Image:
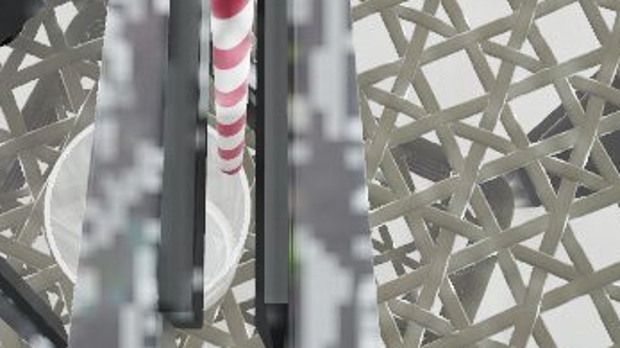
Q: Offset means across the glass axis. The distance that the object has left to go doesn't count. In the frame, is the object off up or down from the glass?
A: up
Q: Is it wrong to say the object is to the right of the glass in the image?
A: No
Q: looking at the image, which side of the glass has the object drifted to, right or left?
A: right
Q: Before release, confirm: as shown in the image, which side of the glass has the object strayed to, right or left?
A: Right
